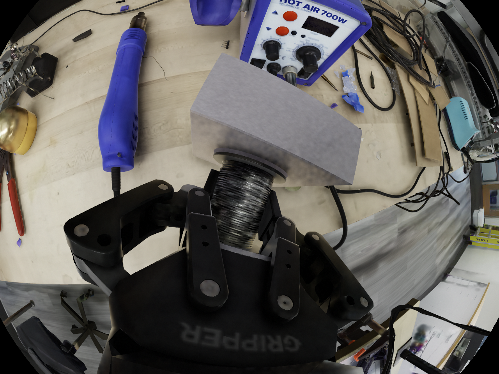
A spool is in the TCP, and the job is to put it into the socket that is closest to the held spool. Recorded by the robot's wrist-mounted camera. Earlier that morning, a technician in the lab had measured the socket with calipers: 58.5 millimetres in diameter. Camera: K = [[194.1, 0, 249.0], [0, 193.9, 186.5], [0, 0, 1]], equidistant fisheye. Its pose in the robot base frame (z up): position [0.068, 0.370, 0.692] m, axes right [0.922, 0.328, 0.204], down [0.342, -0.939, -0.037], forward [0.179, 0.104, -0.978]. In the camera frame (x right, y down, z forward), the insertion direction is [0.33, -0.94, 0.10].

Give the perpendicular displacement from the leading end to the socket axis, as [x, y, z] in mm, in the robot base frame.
[0.6, 0.0, -6.3]
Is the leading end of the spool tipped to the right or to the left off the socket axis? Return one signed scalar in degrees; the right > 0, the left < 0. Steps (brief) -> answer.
Leading end at [249, 167]
50 mm back along its center line: [226, 234]
If it were straight, that would be at [226, 234]
The difference has a component of 0.0 px to the left
At about 1.42 px/mm, that's 0.0 / 1.42 = 0.0 mm
Its rear end leans asin(0.0 / 50) = 0° that way
Final answer: 0
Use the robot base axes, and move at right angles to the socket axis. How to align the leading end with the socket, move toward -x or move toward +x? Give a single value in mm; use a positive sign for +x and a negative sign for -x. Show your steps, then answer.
Move to the right ≈ -0.3 mm, along [0.99, 0.00, 0.15]
Move further from the camera ≈ 6.3 mm, along [0.15, 0.00, -0.99]
x: -0.3 × 0.99 + 6.3 × 0.15 = 0.6 mm
Final answer: 0.6
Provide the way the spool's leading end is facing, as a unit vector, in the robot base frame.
[0.00, 1.00, -0.01]
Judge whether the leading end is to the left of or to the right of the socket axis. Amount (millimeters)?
0.3 mm right
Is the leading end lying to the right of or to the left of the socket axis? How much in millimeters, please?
0.3 mm right
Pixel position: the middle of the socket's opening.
[250, 164]
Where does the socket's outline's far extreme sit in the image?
[248, 171]
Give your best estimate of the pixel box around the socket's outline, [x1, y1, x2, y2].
[214, 148, 287, 178]
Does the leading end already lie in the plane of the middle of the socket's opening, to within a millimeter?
no
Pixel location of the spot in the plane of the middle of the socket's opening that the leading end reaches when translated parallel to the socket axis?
[251, 163]
